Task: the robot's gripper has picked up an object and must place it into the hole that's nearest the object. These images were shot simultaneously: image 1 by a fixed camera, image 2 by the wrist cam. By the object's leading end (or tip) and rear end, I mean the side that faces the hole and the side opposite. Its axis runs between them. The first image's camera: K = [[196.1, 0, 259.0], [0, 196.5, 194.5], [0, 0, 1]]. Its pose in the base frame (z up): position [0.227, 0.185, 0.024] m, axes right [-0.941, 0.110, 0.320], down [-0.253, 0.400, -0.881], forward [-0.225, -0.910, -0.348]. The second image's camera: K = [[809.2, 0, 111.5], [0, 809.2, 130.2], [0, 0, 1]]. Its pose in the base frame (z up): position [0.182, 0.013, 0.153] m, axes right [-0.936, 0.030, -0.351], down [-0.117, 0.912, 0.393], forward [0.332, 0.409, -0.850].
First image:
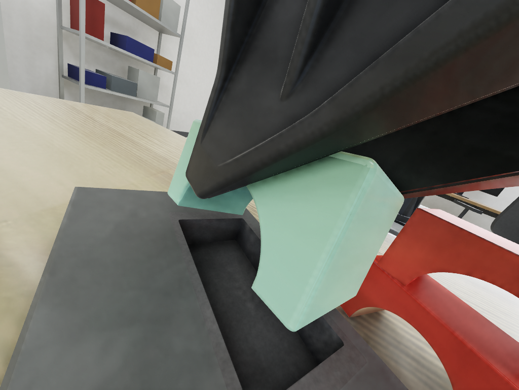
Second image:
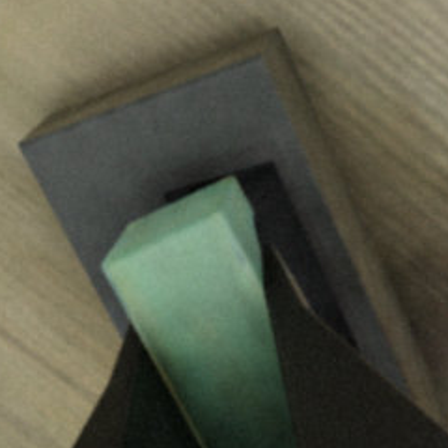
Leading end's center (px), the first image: [245, 237]
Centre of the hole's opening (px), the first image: [245, 269]
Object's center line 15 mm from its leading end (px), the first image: [263, 192]
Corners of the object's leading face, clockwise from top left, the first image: [165, 193], [230, 205], [355, 298], [291, 337]
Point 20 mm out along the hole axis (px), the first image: [264, 220]
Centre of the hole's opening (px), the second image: [264, 280]
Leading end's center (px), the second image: [238, 306]
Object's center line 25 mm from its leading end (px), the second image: [226, 353]
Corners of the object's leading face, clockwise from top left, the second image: [128, 223], [233, 173], [352, 391], [242, 431]
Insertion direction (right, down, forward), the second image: [0.35, -0.39, 0.85]
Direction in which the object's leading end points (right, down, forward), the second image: [0.25, -0.20, 0.95]
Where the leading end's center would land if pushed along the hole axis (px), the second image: [249, 277]
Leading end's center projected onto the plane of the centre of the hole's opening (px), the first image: [233, 268]
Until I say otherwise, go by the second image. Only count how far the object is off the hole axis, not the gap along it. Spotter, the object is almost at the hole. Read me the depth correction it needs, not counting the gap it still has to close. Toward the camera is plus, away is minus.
+1.1 mm
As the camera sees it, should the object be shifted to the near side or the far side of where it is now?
the near side
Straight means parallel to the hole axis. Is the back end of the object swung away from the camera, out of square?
No
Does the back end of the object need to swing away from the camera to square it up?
Yes
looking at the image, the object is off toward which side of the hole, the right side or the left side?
the left side
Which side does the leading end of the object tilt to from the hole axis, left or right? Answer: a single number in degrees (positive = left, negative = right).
+2.6
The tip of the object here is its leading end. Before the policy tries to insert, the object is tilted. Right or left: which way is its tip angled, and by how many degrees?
Left, 2.6 degrees
